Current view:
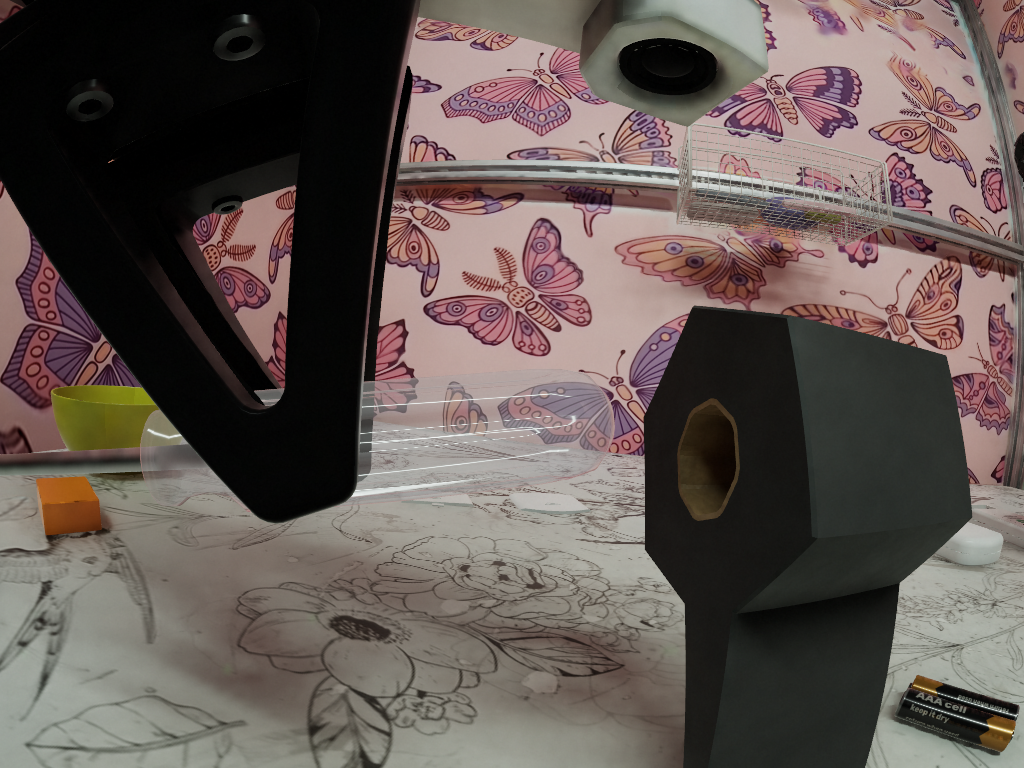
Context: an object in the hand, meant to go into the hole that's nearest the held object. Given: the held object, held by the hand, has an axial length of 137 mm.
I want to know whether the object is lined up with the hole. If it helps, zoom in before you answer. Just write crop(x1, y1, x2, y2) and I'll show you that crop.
crop(250, 110, 810, 670)
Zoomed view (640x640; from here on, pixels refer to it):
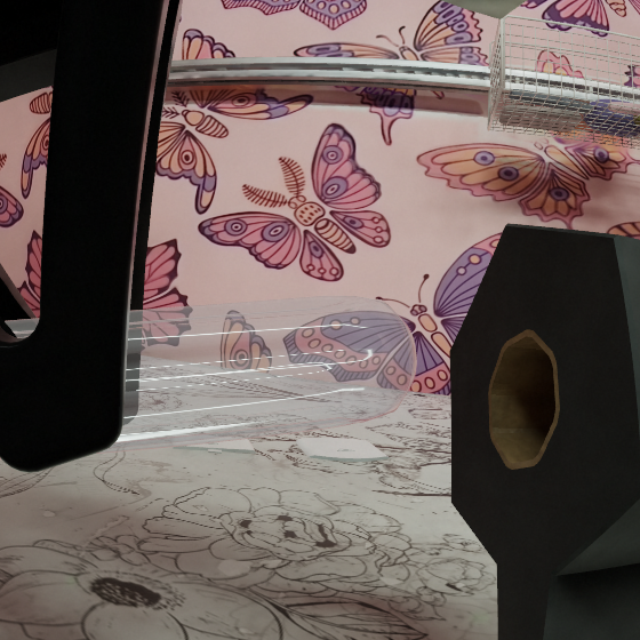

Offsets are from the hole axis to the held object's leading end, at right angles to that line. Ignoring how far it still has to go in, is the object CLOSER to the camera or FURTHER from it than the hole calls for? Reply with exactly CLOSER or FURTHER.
FURTHER

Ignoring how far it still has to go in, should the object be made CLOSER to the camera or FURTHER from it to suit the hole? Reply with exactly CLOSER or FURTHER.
CLOSER
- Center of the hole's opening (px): (520, 400)

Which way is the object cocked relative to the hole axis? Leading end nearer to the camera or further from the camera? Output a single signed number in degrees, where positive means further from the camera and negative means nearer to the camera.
5

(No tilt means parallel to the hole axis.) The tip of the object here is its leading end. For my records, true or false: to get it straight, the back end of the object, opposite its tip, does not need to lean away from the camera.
False
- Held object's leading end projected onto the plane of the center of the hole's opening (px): (515, 362)
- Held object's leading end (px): (407, 353)
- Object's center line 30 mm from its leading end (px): (200, 375)

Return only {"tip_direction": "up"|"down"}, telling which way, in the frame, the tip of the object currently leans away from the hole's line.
{"tip_direction": "up"}

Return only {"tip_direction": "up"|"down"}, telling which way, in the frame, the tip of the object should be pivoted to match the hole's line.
{"tip_direction": "down"}
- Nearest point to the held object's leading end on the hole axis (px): (409, 394)
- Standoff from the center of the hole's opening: 19 mm
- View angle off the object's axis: 65°
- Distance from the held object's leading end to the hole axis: 6 mm
